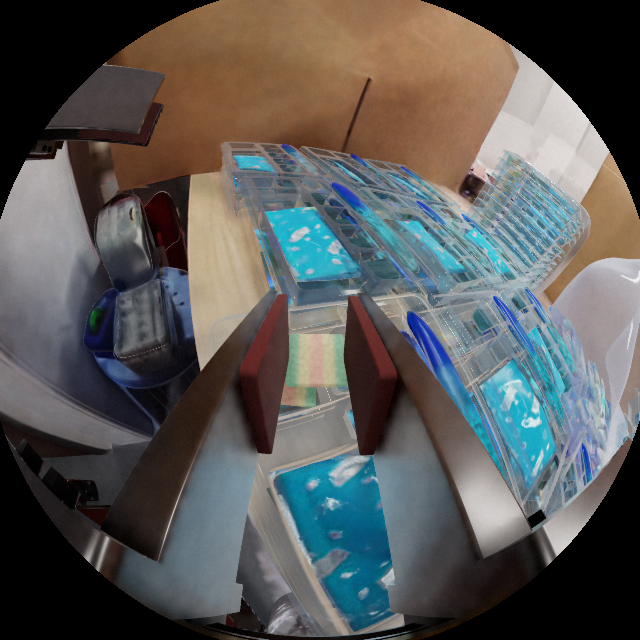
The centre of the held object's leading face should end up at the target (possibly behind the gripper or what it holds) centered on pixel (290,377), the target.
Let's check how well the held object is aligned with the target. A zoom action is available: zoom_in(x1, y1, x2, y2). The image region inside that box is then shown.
zoom_in(240, 300, 390, 450)
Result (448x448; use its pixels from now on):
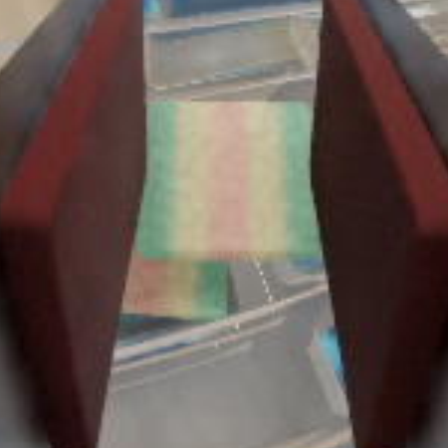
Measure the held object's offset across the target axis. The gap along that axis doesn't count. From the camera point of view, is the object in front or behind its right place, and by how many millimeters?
Behind, 5.2 mm
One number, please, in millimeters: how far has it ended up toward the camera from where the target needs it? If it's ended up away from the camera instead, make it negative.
-5.2 mm
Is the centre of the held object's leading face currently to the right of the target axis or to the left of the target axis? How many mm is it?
right, 6.3 mm
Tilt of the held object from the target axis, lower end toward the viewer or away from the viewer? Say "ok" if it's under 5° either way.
ok
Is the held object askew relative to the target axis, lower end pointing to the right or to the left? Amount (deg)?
right, 13°
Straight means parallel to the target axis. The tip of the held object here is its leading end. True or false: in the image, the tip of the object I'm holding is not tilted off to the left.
True
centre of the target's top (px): (151, 230)
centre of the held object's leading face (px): (228, 182)
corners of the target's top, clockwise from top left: (82, 146), (232, 167), (228, 318), (60, 299)
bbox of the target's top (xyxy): [60, 146, 232, 318]
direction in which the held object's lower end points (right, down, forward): [-0.04, 0.69, 0.73]
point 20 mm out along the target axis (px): (176, 159)
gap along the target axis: 10.6 mm
